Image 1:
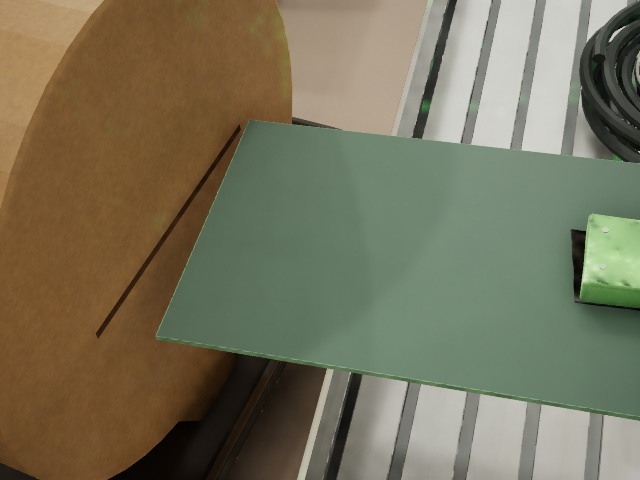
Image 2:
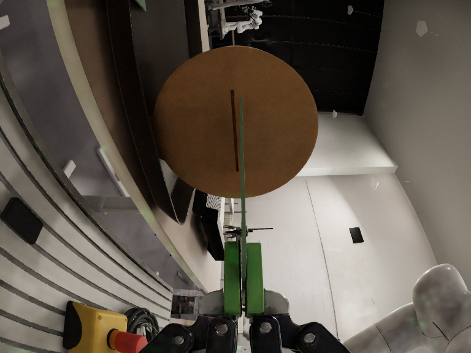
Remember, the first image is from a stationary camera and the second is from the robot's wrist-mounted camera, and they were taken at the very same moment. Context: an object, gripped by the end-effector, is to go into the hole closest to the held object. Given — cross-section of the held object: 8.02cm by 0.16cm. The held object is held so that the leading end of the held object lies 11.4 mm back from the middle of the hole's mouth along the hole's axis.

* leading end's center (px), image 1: (206, 219)
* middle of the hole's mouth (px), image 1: (174, 223)
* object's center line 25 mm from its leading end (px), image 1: (294, 231)
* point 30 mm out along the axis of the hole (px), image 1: (269, 253)
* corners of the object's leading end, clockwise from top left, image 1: (248, 119), (249, 123), (156, 339), (155, 335)
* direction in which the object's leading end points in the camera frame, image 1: [-0.97, -0.13, 0.22]
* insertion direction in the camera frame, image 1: [-0.91, -0.28, 0.32]
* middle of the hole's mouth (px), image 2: (234, 134)
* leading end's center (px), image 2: (241, 139)
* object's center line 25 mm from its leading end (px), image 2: (241, 159)
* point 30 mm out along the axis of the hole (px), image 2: (233, 149)
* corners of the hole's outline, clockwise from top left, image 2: (230, 89), (233, 89), (238, 171), (236, 171)
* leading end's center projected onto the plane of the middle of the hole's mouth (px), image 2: (241, 134)
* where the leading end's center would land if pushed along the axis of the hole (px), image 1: (170, 208)

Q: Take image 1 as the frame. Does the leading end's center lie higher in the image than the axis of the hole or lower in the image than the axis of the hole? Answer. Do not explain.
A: higher

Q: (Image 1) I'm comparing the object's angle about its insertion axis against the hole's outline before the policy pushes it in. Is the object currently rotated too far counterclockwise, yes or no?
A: No.

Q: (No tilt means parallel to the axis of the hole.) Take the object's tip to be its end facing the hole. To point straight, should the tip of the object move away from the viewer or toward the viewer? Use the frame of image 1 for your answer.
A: away

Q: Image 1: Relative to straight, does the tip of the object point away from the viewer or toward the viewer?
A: toward

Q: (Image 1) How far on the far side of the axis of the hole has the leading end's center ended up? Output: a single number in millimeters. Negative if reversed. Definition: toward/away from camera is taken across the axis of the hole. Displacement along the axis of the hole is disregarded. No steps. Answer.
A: -4.6

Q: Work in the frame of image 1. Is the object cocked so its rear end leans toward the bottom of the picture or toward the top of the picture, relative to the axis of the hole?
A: up

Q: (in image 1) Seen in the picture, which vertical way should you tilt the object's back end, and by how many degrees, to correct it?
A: Down, 9°
